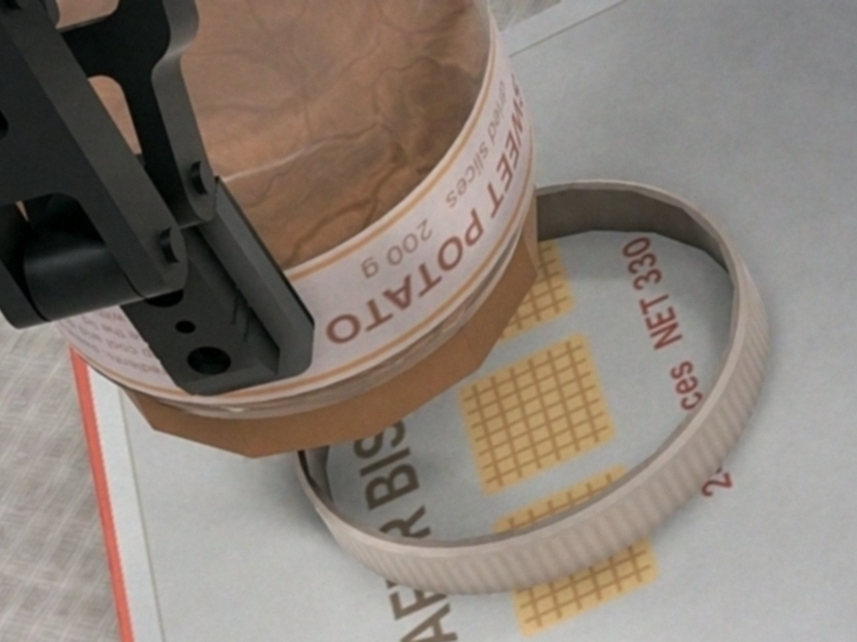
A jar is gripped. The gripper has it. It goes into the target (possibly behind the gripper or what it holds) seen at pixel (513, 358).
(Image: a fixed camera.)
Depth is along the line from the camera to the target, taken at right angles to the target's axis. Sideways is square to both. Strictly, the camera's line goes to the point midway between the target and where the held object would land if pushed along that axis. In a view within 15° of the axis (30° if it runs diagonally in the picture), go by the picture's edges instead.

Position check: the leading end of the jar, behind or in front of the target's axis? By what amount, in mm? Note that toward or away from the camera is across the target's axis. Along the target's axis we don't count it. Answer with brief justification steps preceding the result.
Leading end at x=317, y=273, target at x=513, y=358
Gap along the axis ≈ 28.3 mm
Pushed straight in, it lands at x=387, y=387
Its miss has a component of 40.0 px away from the viewer
Scale that way ≈ 3.88 px/mm
Offset = 40.0 / 3.88 = 10.3 mm
=> 10.3 mm behind

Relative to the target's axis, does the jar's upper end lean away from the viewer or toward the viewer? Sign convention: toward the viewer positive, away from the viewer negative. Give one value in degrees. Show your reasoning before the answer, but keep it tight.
Leading end at x=317, y=273
50 mm back along its center line: x=221, y=62
If it were straight, that would be at x=183, y=55
The difference has a component of 22.2 px toward the viewer
At about 3.69 px/mm, that's 22.2 / 3.69 = 6.0 mm
Its upper end leans asin(6.0 / 50) = 7° that way, so its leading end points away from the viewer
=> 7

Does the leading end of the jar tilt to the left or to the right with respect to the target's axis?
left

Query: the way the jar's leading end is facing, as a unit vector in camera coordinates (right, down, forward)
[0.27, 0.62, 0.73]

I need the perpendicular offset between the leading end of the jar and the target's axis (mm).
22.8
